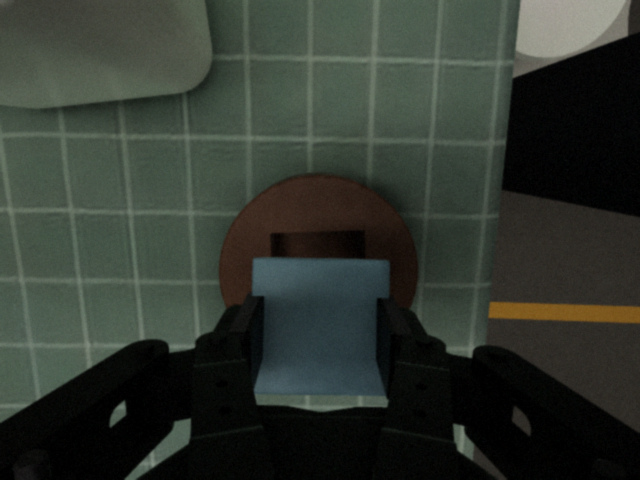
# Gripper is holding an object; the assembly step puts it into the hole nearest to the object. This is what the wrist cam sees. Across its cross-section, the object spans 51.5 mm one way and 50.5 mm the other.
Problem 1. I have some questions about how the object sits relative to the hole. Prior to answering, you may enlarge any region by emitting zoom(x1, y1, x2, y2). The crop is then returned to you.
zoom(190, 160, 470, 440)
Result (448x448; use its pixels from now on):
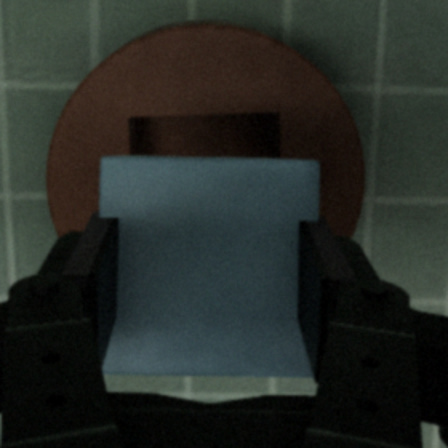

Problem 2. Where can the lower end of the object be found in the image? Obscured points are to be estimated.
(206, 238)

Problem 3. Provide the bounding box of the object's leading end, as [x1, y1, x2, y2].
[122, 155, 290, 321]

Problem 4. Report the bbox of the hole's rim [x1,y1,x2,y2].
[128, 112, 280, 256]

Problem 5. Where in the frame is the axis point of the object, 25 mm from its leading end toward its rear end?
(207, 250)

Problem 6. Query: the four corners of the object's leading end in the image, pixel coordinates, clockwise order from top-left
(125, 155), (290, 158), (288, 321), (122, 318)

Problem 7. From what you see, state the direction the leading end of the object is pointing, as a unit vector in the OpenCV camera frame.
[-0.01, 0.04, 1.00]

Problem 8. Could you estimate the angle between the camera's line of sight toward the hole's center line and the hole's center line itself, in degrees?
17.5

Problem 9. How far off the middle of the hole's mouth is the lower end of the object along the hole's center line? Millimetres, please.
42.6 mm

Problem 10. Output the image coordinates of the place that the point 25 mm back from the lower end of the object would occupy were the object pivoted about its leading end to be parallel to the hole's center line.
(208, 272)

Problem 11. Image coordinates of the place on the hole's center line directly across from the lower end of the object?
(209, 227)

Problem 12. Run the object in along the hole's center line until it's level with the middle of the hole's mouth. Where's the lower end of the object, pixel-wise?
(204, 194)

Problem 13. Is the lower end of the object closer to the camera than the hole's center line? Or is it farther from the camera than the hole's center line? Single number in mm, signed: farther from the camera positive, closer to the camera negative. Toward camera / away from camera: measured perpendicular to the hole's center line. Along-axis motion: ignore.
3.5

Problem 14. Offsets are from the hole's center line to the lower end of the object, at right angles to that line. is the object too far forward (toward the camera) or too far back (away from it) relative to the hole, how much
too far back, 3.5 mm

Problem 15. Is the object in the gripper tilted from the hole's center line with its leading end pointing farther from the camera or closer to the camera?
farther

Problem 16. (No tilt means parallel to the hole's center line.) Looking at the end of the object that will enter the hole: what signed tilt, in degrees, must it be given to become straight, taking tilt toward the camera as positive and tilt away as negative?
14.7°

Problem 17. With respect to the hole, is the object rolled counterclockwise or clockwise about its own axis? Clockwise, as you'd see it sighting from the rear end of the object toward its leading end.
clockwise

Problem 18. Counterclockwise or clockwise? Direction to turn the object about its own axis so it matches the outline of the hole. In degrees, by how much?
3.0° counterclockwise

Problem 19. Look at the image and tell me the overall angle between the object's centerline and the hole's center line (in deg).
14.7
